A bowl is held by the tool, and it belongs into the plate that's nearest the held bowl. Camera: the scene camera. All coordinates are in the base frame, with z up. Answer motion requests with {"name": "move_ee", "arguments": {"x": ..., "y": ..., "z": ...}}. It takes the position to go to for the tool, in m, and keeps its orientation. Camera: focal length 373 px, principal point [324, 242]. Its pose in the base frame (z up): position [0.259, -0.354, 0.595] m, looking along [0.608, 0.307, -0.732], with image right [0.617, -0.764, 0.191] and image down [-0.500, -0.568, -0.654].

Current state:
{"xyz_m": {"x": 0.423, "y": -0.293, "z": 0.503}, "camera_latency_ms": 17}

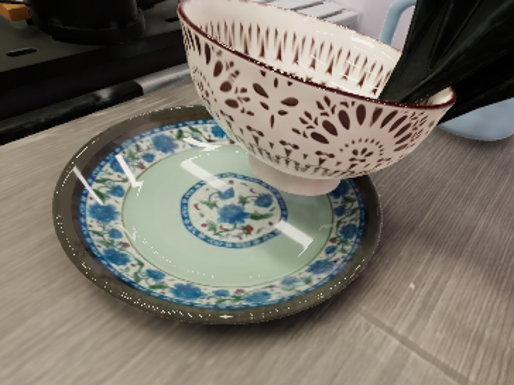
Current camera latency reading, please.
17 ms

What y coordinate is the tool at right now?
-0.293 m
